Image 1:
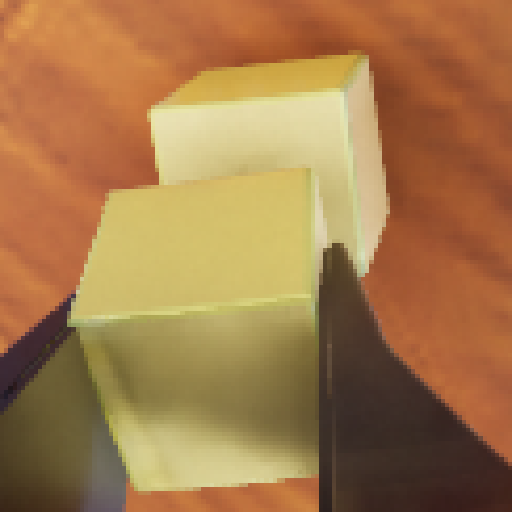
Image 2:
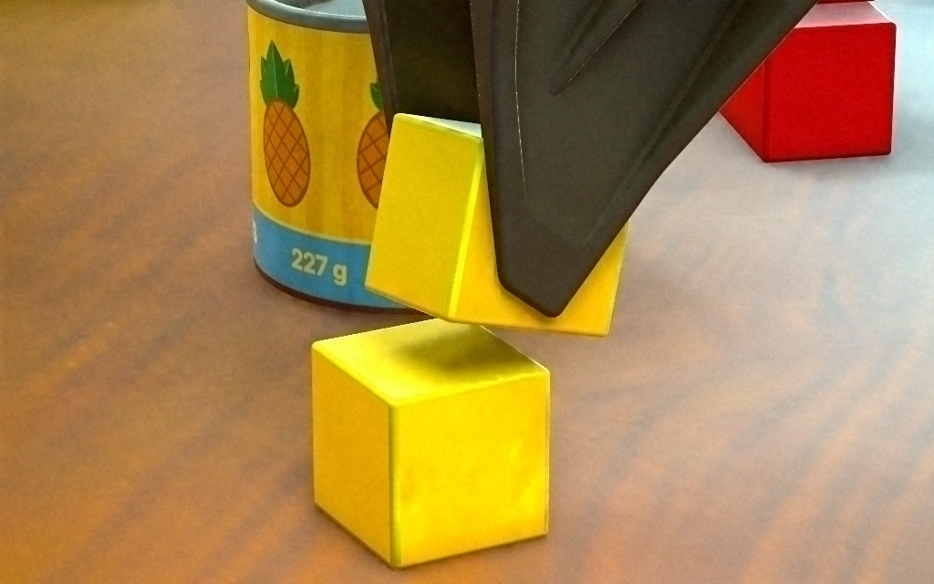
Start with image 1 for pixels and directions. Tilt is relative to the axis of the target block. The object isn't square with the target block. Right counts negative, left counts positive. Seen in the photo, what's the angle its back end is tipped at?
-10°
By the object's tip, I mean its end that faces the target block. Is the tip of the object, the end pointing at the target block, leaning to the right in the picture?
No
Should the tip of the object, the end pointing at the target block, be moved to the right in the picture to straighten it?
Yes
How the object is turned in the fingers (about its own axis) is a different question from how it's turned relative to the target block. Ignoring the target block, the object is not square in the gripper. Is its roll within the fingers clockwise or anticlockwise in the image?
Anticlockwise
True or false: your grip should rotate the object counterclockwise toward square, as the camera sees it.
False
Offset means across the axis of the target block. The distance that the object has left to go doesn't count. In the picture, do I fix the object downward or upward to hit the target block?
Fix it upward in the picture.
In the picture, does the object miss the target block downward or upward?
It misses downward in the picture.
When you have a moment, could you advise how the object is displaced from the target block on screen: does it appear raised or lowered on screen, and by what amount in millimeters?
Lowered, 8.7 mm
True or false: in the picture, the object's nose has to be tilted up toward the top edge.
False
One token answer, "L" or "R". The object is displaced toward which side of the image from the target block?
L
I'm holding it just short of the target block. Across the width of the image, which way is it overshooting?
To the left.
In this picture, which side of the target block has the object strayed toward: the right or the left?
It has strayed toward the left.
